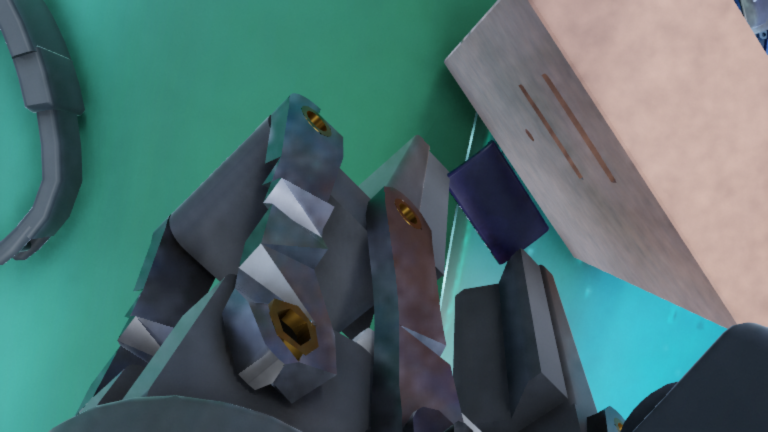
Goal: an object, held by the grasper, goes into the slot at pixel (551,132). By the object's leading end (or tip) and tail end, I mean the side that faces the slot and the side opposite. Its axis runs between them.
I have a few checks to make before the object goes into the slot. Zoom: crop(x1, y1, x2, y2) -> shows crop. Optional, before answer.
crop(410, 10, 690, 290)
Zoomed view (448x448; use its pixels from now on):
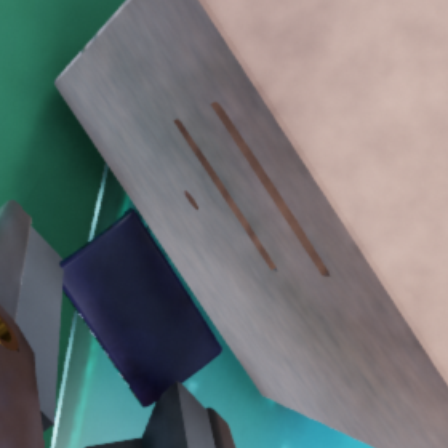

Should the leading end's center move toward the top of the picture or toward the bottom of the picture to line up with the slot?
up

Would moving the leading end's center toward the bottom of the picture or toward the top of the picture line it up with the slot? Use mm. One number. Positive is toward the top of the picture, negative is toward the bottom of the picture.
+7

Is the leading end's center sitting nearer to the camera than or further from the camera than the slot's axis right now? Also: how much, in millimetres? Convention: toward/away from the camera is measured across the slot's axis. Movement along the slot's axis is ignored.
8 mm nearer

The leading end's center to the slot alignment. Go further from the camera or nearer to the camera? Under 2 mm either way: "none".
further

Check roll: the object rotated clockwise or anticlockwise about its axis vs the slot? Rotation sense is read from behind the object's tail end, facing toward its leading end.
clockwise

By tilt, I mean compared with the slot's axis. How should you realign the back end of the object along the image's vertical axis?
Tilt it up

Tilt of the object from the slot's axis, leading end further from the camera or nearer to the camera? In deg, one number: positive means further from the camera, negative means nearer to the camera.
0

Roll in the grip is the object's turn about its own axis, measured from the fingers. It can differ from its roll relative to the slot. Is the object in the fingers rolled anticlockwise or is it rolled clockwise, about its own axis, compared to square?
clockwise
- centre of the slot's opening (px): (226, 195)
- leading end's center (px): (179, 281)
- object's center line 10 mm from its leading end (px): (126, 320)
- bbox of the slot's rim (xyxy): [173, 118, 277, 271]
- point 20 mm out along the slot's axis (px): (122, 267)
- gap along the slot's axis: 15 mm
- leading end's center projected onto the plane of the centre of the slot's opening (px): (262, 224)
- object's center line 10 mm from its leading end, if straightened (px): (125, 319)
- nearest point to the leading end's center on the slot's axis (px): (147, 250)
